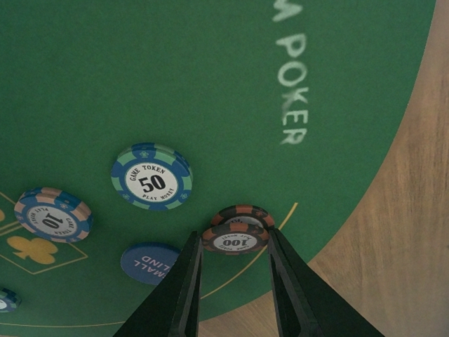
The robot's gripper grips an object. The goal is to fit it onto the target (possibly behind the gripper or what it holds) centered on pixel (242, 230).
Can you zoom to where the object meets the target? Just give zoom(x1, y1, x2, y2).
zoom(160, 167, 330, 337)
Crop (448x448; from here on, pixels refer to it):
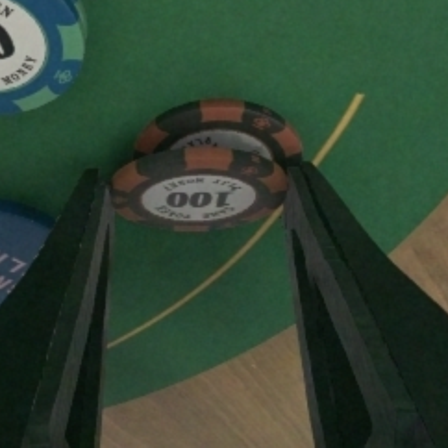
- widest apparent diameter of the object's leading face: 178 px
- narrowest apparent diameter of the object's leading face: 74 px

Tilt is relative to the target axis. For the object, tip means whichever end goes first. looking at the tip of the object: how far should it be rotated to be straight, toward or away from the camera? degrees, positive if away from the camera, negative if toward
+14°
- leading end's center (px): (197, 185)
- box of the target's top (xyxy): [131, 107, 303, 219]
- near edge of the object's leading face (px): (194, 145)
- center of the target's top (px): (217, 167)
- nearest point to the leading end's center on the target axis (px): (218, 186)
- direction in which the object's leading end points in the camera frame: [-0.02, -0.77, 0.64]
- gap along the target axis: 5.2 mm
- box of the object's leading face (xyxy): [109, 145, 287, 219]
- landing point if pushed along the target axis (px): (197, 167)
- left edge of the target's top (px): (131, 171)

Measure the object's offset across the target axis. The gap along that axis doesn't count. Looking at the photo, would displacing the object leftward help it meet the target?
No

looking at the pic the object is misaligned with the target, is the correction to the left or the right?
to the right
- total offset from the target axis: 4.7 mm
